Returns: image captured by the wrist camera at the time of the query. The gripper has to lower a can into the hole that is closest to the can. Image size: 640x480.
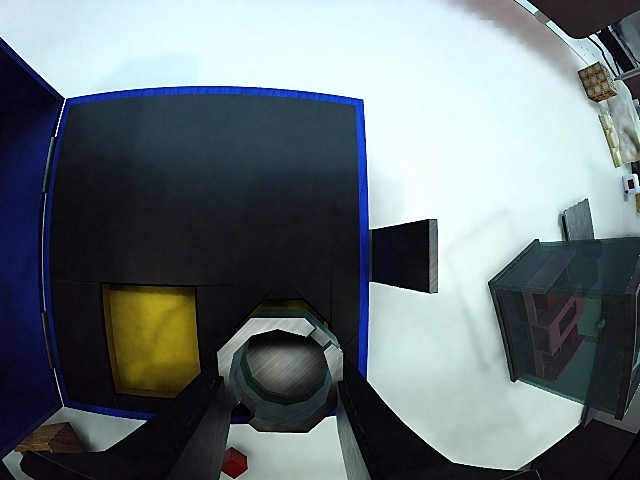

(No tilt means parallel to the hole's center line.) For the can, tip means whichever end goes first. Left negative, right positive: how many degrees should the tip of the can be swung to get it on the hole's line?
-10°
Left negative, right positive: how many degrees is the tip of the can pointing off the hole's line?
10°
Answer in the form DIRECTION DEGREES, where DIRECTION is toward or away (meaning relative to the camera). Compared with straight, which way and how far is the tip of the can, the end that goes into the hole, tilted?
away 9
